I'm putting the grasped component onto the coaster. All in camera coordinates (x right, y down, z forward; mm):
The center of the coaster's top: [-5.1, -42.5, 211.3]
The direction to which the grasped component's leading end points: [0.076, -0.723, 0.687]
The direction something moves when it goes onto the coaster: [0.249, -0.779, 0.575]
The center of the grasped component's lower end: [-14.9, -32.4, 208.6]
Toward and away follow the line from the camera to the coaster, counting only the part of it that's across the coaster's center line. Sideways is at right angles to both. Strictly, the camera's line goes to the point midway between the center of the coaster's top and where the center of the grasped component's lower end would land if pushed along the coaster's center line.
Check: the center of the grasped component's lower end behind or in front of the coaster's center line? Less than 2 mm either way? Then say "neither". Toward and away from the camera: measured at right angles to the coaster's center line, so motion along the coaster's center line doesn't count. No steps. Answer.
Behind
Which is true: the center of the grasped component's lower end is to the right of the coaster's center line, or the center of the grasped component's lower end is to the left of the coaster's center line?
Left
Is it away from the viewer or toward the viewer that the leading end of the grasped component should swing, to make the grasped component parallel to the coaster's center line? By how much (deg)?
Toward, 10°
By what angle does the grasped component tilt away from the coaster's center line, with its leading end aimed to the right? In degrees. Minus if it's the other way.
-7
